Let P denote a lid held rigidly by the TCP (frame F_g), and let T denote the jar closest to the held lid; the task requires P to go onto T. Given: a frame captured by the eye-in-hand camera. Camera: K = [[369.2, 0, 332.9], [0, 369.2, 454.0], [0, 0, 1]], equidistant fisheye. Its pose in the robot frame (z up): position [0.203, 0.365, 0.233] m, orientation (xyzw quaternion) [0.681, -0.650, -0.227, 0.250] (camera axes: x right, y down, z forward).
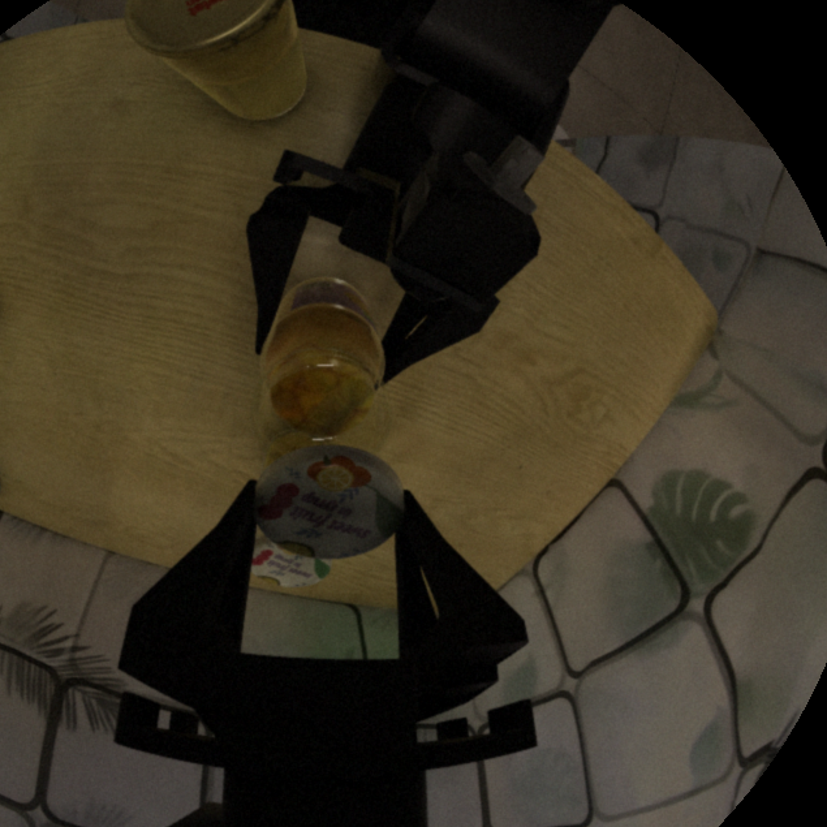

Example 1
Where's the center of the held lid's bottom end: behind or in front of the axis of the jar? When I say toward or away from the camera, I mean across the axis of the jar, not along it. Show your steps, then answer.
Leading end at (328, 502), jar at (321, 426)
Gap along the axis ≈ 13.9 mm
Pushed straight on, it lands at (328, 478)
Its miss has a component of 51.9 px away from the viewer
Scale that way ≈ 1.93 px/mm
Offset = 51.9 / 1.93 = 26.9 mm
=> Behind
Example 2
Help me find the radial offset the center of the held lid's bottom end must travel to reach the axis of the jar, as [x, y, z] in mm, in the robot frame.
[26.8, 4.1, 0.0]
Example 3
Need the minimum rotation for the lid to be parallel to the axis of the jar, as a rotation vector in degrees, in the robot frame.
[0, 1, 0]
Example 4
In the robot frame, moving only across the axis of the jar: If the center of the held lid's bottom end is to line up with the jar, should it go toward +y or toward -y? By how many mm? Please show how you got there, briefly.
Move to the right ≈ -3.1 mm, along [0.04, -1.00, 0.00]
Move away from the viewer ≈ -26.9 mm, along [-1.00, -0.04, 0.00]
y: -3.1 × -1.0 + -26.9 × -0.04 = 4.2 mm
=> +y, 4.2 mm
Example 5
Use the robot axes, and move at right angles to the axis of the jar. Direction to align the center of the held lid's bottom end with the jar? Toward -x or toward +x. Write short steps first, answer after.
Move to the right ≈ -3.1 mm, along [0.04, -1.00, 0.00]
Move away from the viewer ≈ -26.9 mm, along [-1.00, -0.04, 0.00]
x: -3.1 × 0.04 + -26.9 × -1.0 = 26.8 mm
=> +x
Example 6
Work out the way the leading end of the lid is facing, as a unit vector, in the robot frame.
[0.01, 0.00, -1.00]
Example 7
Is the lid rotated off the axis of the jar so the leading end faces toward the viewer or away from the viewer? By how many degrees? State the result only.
Toward, 1 degree
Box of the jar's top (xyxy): [250, 362, 392, 477]
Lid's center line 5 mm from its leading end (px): (328, 511)
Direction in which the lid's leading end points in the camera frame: [-0.01, -0.64, 0.77]
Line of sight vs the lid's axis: 47 degrees
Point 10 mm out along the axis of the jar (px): (320, 442)
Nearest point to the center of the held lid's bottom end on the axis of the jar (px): (320, 449)
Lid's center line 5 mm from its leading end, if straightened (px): (328, 511)
